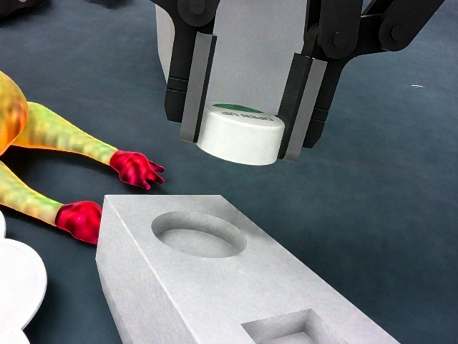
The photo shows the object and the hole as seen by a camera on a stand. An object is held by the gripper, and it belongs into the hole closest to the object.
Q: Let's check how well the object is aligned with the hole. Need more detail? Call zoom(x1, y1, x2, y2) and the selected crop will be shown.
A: zoom(150, 80, 360, 290)
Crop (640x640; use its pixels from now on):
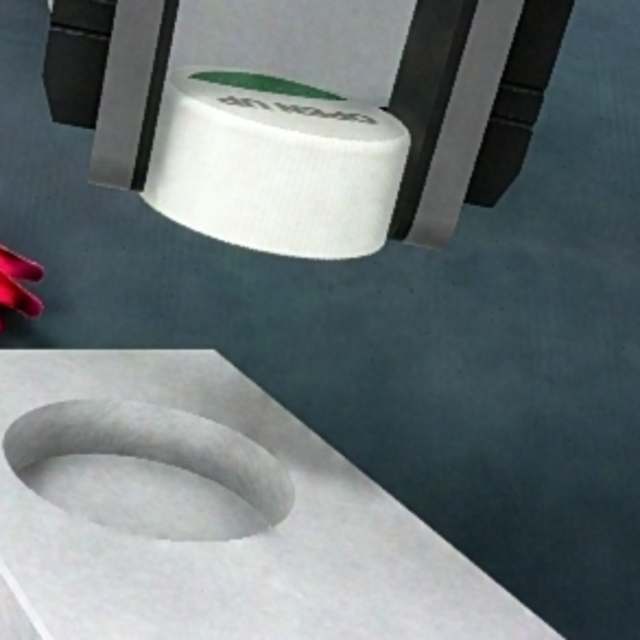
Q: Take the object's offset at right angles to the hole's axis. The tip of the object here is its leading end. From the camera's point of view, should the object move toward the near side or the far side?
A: Toward the near side.
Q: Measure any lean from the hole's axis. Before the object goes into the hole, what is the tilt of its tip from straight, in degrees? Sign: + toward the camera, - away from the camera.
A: -4°
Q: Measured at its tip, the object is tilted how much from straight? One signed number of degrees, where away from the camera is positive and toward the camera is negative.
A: +4°
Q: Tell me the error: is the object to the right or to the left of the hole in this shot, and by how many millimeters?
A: To the right, 6 millimeters
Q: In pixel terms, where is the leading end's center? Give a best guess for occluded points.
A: [261, 209]
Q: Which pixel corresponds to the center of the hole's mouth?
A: [151, 463]
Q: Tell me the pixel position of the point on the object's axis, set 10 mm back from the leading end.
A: [279, 132]
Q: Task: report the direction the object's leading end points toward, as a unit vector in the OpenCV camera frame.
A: [-0.22, 0.91, 0.35]
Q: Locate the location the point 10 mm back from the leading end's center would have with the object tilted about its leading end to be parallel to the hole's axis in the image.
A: [280, 131]
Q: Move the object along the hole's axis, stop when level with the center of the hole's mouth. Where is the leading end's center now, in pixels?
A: [205, 446]
